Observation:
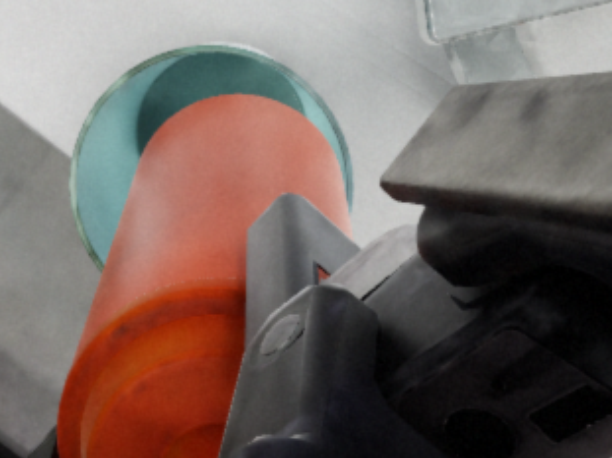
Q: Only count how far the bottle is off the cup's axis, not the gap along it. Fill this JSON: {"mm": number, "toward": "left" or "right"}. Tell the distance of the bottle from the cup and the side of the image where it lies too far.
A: {"mm": 4.6, "toward": "right"}
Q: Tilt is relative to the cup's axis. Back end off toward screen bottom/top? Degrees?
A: Toward screen bottom, 7°
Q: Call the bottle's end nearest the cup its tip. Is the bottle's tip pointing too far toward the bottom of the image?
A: No
